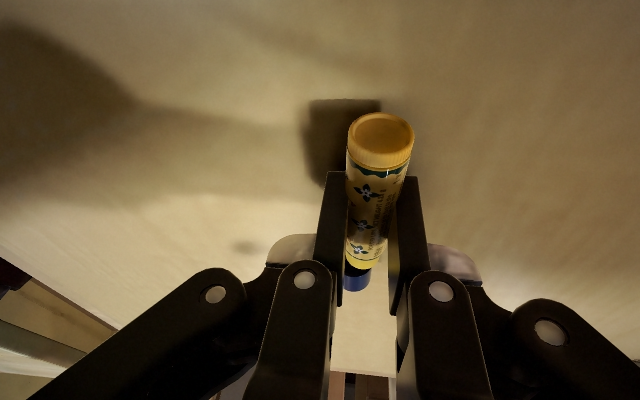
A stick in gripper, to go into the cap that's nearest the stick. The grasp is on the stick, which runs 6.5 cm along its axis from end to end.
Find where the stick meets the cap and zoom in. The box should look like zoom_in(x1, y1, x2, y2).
zoom_in(270, 120, 440, 290)
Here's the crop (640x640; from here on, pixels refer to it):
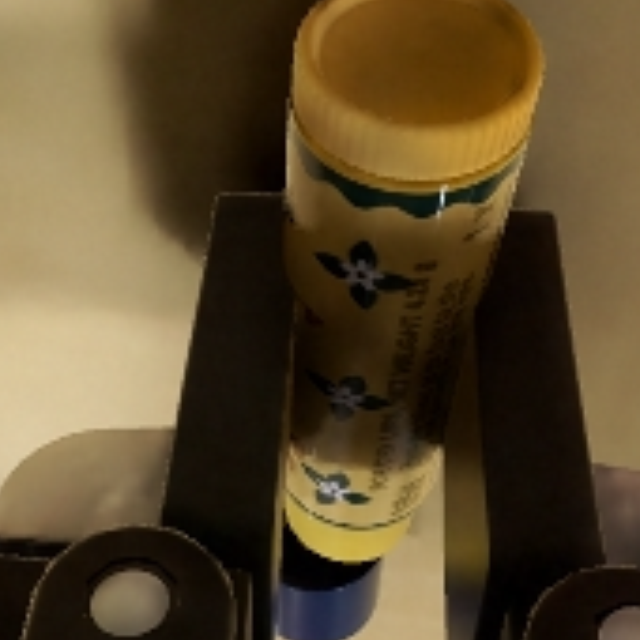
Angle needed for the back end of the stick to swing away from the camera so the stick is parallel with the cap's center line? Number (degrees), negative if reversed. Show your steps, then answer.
Leading end at [347, 509]
50 mm back along its center line: [394, 203]
If it were straight, that would be at [368, 163]
The difference has a component of 37.0 px closer to the camera
At about 9.19 px/mm, that's 37.0 / 9.19 = 4.0 mm
Its back end leans asin(4.0 / 50) = 5° that way, so its leading end points farther from the camera
Answer: 5
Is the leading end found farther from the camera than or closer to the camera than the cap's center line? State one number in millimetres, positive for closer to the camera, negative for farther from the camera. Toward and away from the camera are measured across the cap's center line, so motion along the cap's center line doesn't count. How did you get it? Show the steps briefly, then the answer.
Leading end at [347, 509], cap at [314, 526]
Gap along the axis ≈ 4.3 mm
Pushed straight in, it lands at [345, 530]
Its miss has a component of 1.9 px closer to the camera
Scale that way ≈ 7.93 px/mm
Offset = 1.9 / 7.93 = 0.2 mm
Answer: 0.2
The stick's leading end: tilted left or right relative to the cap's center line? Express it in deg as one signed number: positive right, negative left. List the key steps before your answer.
Leading end at [347, 509]
50 mm back along its center line: [394, 203]
If it were straight, that would be at [368, 163]
The difference has a component of 26.4 px right
At about 13.54 px/mm, that's 26.4 / 13.54 = 1.9 mm
Its back end leans asin(1.9 / 50) = 2° that way, so its leading end points left
Answer: -2
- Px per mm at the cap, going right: 9.1
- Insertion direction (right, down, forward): [0.07, 0.66, 0.75]
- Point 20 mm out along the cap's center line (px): [316, 421]
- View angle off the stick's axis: 27 deg
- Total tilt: 5 deg
